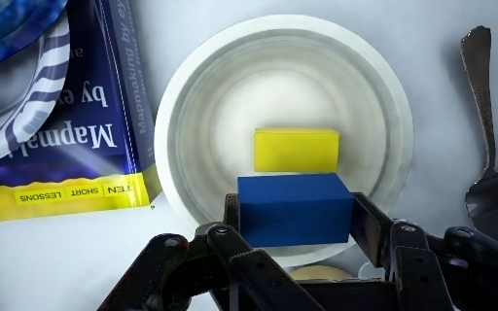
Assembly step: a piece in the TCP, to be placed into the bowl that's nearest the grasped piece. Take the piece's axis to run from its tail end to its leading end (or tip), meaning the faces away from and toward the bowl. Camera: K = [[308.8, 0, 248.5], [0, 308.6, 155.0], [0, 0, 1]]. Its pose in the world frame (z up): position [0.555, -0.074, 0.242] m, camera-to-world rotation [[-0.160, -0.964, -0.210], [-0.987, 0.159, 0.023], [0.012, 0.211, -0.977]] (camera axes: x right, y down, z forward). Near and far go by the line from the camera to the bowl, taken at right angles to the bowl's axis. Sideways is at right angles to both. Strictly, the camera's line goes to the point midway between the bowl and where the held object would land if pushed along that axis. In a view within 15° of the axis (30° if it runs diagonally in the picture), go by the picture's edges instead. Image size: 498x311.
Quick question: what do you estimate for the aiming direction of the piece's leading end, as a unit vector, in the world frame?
[0.20, 0.03, -0.98]
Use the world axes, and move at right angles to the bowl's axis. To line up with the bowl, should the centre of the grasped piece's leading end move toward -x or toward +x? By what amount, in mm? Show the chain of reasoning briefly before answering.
Move to the right ≈ 10.8 mm, along [0.29, -0.96, 0.00]
Move away from the viewer ≈ -23.7 mm, along [-0.96, -0.29, 0.00]
x: 10.8 × 0.29 + -23.7 × -0.96 = 25.9 mm
Final answer: 25.9 mm +x
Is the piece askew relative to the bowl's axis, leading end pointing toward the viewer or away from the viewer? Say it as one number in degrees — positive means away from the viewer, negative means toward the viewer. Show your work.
Leading end at x=286, y=195
20 mm back along its center line: x=292, y=214
If it were straight, that would be at x=291, y=208
The difference has a component of 6.9 px away from the viewer
At about 1.74 px/mm, that's 6.9 / 1.74 = 4.0 mm
Its tail end leans asin(4.0 / 20) = 12° that way, so its leading end points toward the viewer
Final answer: -12
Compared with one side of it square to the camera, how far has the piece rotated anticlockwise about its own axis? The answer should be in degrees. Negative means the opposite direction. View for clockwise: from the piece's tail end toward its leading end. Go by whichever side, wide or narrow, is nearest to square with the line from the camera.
-19
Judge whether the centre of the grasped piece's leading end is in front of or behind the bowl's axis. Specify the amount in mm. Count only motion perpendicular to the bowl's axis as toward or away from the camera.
23.7 mm behind
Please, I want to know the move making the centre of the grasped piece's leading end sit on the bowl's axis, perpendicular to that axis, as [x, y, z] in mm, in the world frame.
[25.8, -3.5, 0.0]
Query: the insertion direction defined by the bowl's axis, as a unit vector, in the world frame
[0.00, 0.00, -1.00]
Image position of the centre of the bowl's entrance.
x=284, y=150
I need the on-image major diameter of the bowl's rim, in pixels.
233
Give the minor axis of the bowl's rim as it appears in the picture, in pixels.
223
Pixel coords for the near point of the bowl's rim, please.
x=233, y=40
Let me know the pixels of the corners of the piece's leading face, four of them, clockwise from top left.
x=237, y=176, x=336, y=172, x=331, y=213, x=238, y=217
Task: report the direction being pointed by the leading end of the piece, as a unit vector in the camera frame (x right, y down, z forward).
[-0.07, -0.39, 0.92]
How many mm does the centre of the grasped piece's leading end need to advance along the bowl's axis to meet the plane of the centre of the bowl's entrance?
Can't tell exactly from nearly end-on: roughly 4 to 24 mm. A look from the side would settle it.
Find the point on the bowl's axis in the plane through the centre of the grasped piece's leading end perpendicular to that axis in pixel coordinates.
x=286, y=153
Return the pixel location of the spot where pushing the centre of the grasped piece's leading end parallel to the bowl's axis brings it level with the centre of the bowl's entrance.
x=284, y=191
